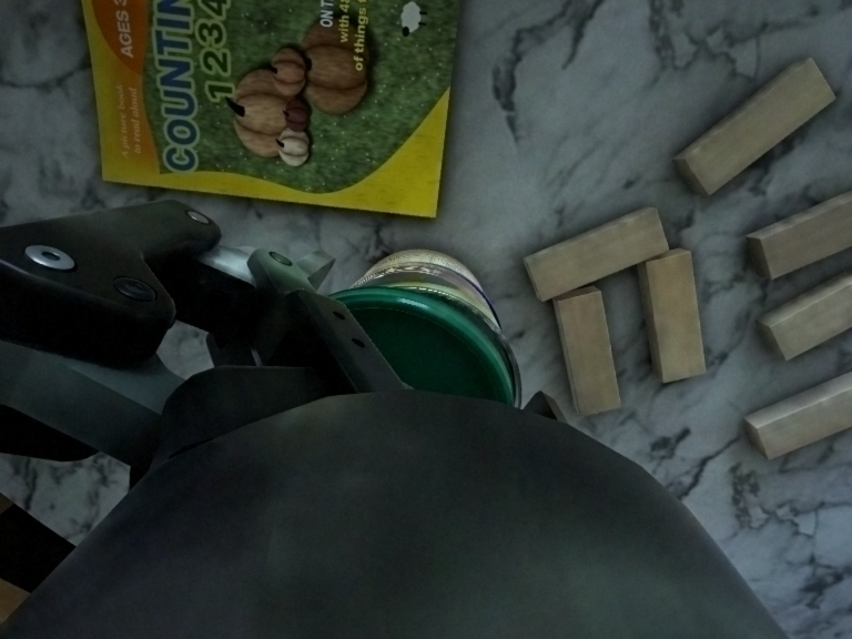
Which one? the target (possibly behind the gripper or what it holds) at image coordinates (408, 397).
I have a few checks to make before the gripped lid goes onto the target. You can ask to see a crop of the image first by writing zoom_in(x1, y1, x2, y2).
zoom_in(150, 159, 630, 639)
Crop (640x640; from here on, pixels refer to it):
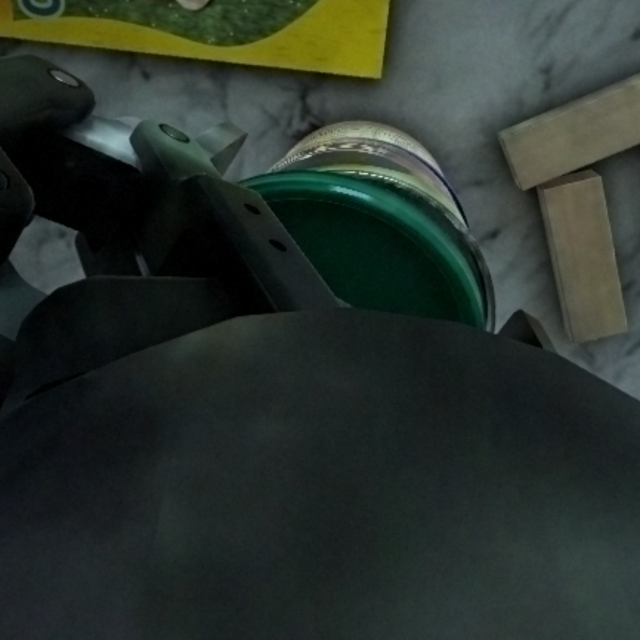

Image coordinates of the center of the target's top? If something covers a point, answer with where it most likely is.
(345, 318)

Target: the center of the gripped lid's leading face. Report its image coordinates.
(316, 323)

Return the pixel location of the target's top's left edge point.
(195, 290)

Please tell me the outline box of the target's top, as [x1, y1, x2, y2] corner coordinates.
[197, 171, 496, 449]

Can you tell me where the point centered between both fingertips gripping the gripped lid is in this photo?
(367, 243)

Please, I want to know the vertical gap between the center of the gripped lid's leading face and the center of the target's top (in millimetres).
12.3 mm

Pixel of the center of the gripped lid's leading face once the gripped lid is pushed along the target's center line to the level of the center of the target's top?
(321, 304)

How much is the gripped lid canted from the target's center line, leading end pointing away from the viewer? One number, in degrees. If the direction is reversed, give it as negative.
-11

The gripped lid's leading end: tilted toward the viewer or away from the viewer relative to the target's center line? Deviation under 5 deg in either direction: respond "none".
Toward

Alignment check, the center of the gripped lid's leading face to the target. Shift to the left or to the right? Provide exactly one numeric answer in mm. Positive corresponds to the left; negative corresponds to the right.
-7.3

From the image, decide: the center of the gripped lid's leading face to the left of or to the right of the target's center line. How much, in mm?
Left, 7.3 mm

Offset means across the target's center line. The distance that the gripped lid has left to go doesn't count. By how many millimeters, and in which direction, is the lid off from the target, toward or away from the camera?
2.7 mm toward the camera

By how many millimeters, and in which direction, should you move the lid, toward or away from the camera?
2.7 mm away from the camera

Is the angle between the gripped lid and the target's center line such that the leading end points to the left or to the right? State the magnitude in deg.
Right, 4 deg

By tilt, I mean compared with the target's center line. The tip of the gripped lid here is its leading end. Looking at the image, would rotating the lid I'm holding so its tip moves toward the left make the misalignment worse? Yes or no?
No
